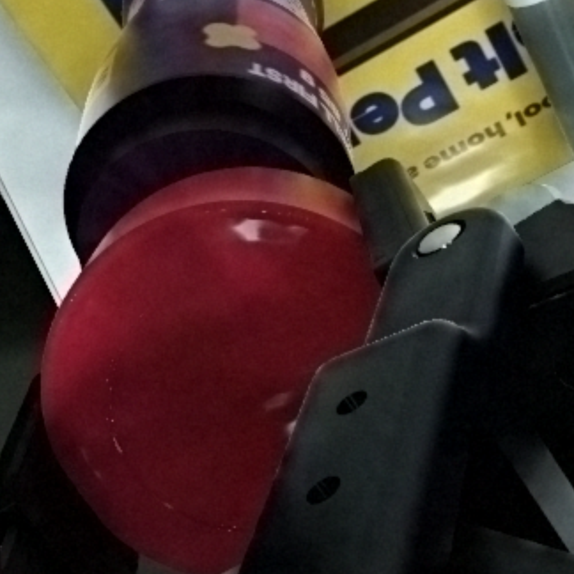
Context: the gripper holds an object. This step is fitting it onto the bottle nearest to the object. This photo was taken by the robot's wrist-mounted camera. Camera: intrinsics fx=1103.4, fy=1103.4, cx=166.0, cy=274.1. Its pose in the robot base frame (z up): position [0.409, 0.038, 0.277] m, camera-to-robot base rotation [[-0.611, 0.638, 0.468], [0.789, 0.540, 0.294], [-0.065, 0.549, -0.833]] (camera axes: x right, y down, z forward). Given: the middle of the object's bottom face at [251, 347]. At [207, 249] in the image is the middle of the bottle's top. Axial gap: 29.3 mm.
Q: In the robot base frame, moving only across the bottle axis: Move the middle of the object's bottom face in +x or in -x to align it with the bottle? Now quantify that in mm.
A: 6.6 mm +x
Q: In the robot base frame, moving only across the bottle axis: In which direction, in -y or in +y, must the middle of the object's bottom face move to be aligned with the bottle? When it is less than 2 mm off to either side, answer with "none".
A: -y
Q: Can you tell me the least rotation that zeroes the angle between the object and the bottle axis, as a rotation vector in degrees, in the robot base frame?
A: [-13, 11, 0]
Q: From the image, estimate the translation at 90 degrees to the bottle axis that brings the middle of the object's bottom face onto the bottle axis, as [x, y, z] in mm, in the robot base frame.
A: [6.6, -3.6, 0.0]
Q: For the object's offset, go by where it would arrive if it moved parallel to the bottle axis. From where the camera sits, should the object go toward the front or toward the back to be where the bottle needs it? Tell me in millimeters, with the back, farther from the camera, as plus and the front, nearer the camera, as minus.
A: +3.0 mm
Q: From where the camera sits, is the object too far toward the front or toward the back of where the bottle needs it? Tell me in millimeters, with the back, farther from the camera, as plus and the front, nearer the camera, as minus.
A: -3.0 mm
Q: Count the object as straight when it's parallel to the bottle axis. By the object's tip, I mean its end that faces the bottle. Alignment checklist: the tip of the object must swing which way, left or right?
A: left
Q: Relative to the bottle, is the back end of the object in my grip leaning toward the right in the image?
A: No
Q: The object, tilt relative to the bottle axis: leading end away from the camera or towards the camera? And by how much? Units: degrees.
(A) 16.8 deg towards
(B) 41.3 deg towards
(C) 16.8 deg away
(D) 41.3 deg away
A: C
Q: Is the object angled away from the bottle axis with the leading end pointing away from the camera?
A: Yes
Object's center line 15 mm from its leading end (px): [245, 389]
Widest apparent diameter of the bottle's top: 266 px
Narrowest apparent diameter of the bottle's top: 224 px
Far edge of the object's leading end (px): [241, 511]
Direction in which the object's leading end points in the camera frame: [0.12, -0.28, 0.95]
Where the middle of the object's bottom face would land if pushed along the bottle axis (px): [251, 234]
